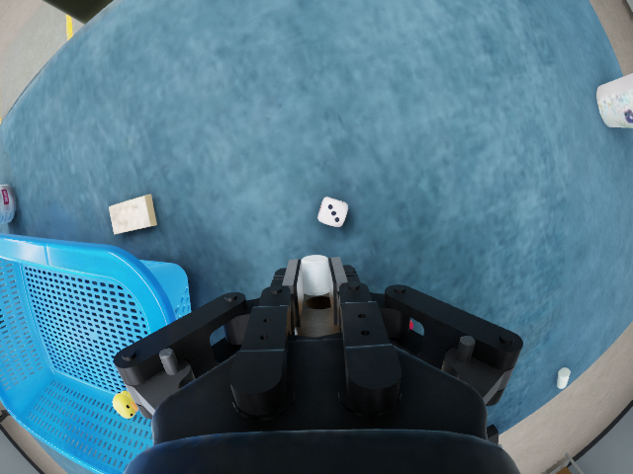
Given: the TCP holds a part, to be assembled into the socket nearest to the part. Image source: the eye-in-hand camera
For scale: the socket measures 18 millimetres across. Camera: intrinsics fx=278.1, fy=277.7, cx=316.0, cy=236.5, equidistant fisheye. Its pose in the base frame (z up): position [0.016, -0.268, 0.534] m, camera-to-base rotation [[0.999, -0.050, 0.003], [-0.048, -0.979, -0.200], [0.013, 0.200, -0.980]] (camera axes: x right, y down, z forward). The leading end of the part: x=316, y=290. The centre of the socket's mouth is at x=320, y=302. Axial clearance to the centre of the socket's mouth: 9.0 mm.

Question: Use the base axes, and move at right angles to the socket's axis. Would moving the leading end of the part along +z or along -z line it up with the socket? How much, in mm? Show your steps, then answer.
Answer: Move right ≈ 1.9 mm, along [1.00, 0.00, 0.00]
Move farther from the camera ≈ 2.2 mm, along [0.00, 0.00, -1.00]
z: 1.9 × 0.0 + 2.2 × -1.0 = -2.2 mm
Answer: -z, 2.2 mm
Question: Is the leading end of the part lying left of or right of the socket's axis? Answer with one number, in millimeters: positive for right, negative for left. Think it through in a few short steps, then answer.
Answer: Leading end at x=316, y=290, socket at x=320, y=302
Gap along the axis ≈ 9.0 mm
Pushed straight in, it lands at x=317, y=304
Its miss has a component of 3.4 px left
Scale that way ≈ 1.73 px/mm
Offset = 3.4 / 1.73 = 2.0 mm
Answer: -2.0
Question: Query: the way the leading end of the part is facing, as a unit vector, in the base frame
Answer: [-0.01, -1.00, -0.01]
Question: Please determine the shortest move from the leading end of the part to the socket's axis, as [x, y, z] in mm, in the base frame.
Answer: [1.9, 0.0, -2.2]
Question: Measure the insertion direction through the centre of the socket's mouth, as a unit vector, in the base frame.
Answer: [0.00, -1.00, 0.00]
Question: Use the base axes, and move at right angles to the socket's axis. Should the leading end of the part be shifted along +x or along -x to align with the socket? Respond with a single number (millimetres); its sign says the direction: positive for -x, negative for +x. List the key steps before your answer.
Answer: Move right ≈ 1.9 mm, along [1.00, 0.00, 0.00]
Move farther from the camera ≈ 2.2 mm, along [0.00, 0.00, -1.00]
x: 1.9 × 1.0 + 2.2 × 0.0 = 1.9 mm
Answer: -1.9
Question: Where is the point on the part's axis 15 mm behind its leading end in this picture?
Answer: x=315, y=264
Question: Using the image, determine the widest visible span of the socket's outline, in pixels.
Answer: 31 px
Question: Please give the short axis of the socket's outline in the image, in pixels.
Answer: 13 px
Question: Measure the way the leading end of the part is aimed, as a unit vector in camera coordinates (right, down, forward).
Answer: [0.04, 0.98, 0.21]
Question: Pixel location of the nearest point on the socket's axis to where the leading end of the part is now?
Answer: x=319, y=288
